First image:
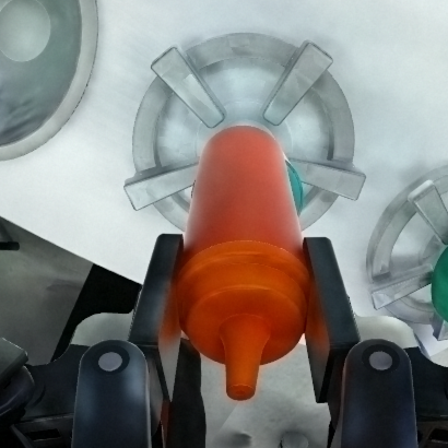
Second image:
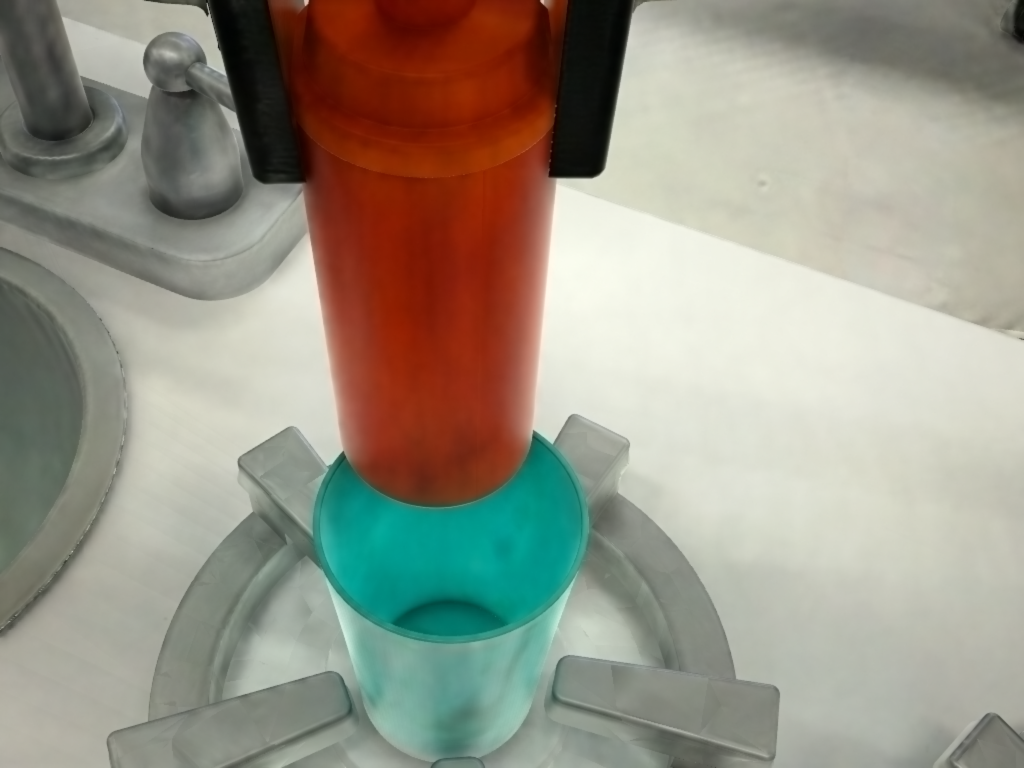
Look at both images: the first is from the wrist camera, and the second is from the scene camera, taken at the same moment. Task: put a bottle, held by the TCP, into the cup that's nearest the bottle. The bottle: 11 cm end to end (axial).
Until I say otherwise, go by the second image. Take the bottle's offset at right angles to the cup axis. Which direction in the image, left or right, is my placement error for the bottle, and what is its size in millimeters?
Left, 3 mm

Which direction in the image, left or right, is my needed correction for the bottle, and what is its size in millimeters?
Right, 3 mm

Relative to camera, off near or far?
Far

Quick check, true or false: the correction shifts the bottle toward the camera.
True

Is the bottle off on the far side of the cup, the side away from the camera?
Yes
